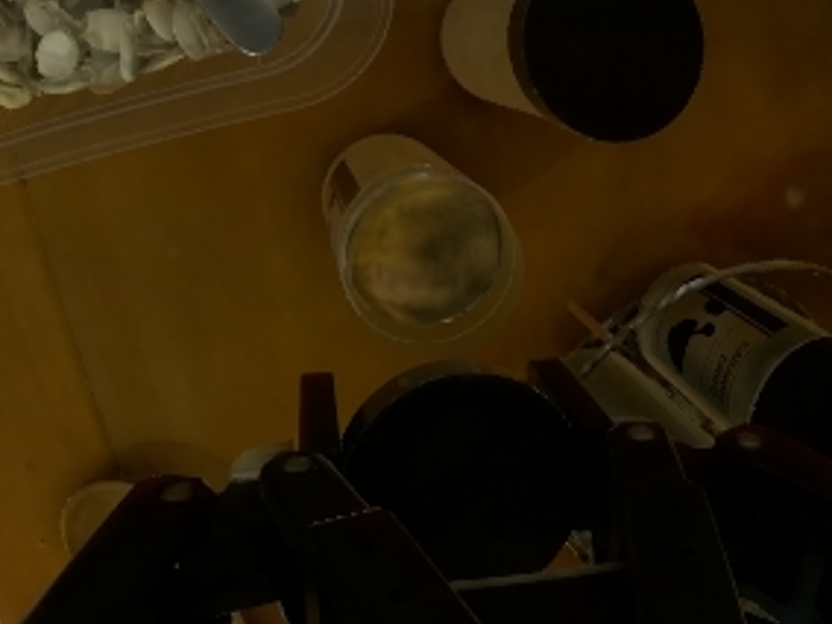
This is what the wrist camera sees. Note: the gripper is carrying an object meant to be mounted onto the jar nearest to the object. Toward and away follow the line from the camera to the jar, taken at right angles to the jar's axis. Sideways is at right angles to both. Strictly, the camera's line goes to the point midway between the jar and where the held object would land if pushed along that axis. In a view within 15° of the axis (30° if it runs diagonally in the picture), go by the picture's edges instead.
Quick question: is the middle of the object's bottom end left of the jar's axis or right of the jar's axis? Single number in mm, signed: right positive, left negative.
-16.7
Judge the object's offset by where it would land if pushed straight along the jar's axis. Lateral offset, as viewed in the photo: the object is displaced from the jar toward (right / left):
Left
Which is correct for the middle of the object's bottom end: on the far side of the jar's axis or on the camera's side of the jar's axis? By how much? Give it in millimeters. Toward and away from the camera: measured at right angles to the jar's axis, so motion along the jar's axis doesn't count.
far side, 20.9 mm
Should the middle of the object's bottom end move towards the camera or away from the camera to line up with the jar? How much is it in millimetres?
towards, 20.9 mm
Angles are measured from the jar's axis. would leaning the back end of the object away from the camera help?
yes
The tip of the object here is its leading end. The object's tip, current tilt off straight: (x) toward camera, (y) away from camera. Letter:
y
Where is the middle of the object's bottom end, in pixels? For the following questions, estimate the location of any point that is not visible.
(451, 474)
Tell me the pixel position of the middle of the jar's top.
(440, 276)
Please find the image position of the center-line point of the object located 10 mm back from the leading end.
(463, 494)
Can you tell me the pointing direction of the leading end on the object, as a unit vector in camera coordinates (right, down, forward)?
[-0.05, -0.19, 0.98]
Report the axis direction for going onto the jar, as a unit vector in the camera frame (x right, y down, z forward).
[-0.05, -0.37, 0.93]
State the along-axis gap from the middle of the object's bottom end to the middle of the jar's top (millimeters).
39.7 mm
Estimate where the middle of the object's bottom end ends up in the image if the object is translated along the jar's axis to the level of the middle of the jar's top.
(414, 385)
